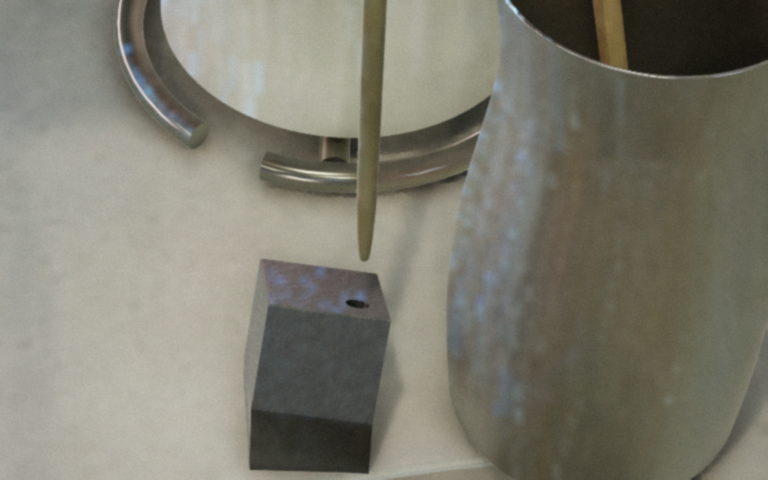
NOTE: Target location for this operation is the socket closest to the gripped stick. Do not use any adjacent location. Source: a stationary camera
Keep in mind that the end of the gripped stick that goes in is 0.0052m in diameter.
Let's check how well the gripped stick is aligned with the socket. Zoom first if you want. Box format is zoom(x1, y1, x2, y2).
zoom(290, 150, 490, 350)
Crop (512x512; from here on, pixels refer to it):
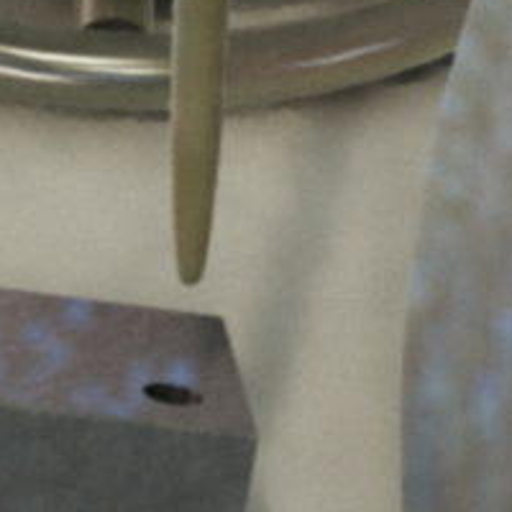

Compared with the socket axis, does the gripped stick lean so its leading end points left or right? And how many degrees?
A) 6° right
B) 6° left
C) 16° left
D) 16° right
A

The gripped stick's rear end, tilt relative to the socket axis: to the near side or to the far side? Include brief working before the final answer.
If it were straight, the gripped stick would be seen about 73° from end-on
It's seen about 53° from end-on
Its rear end leans 73 - 53 = 20° to the near side, so its leading end points to the far side
So: Near side
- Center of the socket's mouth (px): (172,394)
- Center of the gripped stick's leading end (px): (189,281)
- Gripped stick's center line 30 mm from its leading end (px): (199,40)
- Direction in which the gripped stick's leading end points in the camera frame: [-0.04, 0.80, 0.59]
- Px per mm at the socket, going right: 9.8
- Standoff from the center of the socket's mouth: 12.4 mm
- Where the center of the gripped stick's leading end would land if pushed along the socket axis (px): (169,395)
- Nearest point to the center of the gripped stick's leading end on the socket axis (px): (192,281)
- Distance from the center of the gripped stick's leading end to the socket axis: 0.4 mm
